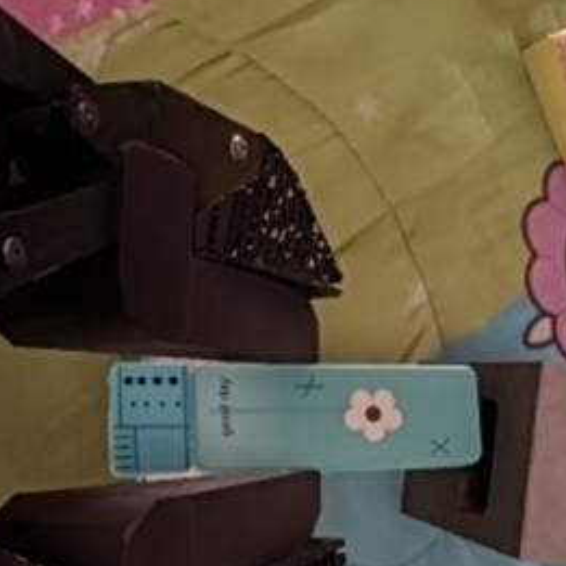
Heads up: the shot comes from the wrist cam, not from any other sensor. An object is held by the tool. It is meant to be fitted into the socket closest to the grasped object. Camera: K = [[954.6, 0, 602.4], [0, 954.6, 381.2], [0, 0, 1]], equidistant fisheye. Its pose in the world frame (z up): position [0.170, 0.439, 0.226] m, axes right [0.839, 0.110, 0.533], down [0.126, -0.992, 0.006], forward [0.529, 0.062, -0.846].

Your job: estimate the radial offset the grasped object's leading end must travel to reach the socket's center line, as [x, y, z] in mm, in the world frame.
[0.0, -9.4, -2.5]

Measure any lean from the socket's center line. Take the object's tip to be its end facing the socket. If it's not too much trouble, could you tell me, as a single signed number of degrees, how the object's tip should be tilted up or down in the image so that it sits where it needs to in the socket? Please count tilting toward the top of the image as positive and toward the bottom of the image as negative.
-7°

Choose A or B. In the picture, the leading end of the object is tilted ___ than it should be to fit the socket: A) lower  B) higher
B

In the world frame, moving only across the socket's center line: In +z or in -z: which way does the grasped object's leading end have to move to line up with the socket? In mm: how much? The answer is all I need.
-z, 2.5 mm

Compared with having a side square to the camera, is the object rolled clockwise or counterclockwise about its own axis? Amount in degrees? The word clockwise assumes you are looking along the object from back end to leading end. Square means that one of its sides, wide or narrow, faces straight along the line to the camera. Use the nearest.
Counterclockwise, 7°

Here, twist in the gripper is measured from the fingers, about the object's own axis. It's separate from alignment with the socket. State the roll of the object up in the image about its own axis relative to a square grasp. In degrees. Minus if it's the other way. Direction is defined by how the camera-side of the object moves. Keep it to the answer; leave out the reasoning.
+8

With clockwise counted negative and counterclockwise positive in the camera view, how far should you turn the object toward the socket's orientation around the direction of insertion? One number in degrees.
-10°

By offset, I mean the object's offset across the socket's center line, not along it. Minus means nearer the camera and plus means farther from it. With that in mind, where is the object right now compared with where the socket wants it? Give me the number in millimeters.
-2.6 mm

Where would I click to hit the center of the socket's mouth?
[477, 456]

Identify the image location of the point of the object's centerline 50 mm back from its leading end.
[258, 419]

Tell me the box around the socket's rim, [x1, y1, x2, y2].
[456, 397, 499, 519]

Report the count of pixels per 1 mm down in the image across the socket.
4.3

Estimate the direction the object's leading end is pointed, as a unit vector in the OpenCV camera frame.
[0.85, 0.00, 0.53]

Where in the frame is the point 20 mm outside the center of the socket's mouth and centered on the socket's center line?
[397, 448]

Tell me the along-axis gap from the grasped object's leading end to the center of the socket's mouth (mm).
3.5 mm

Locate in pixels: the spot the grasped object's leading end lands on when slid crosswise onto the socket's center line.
[463, 455]

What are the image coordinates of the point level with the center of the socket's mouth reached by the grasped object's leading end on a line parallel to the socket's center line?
[486, 417]
